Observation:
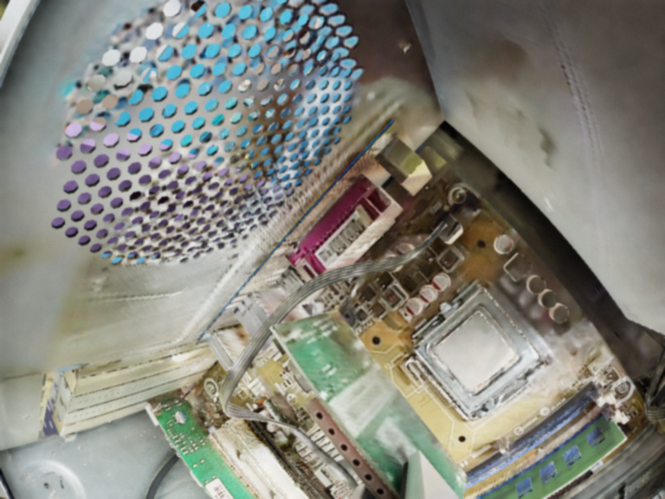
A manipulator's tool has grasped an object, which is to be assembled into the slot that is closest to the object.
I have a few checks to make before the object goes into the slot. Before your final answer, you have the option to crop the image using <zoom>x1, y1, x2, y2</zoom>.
<zoom>30, 70, 430, 470</zoom>
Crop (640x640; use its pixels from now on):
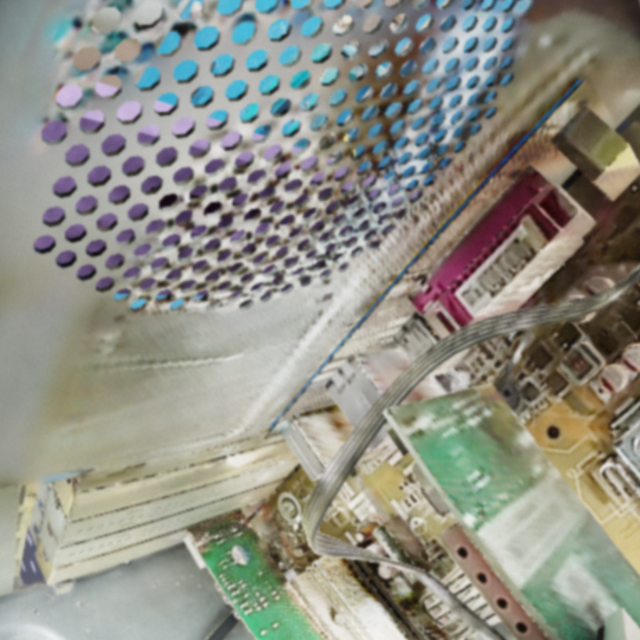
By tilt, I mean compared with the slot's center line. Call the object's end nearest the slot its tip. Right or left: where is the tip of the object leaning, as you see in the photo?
right
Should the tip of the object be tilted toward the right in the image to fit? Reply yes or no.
no
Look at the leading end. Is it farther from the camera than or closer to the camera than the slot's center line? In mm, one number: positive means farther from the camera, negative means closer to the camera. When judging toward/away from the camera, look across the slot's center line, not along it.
16
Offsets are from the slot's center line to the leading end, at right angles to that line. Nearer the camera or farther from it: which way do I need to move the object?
Nearer the camera.
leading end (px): [434, 404]
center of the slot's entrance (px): [225, 220]
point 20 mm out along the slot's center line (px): [260, 279]
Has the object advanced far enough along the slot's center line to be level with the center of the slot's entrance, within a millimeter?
no
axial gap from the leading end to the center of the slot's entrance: 63 mm
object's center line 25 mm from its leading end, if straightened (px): [504, 490]
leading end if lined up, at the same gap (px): [365, 436]
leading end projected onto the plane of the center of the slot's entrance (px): [297, 218]
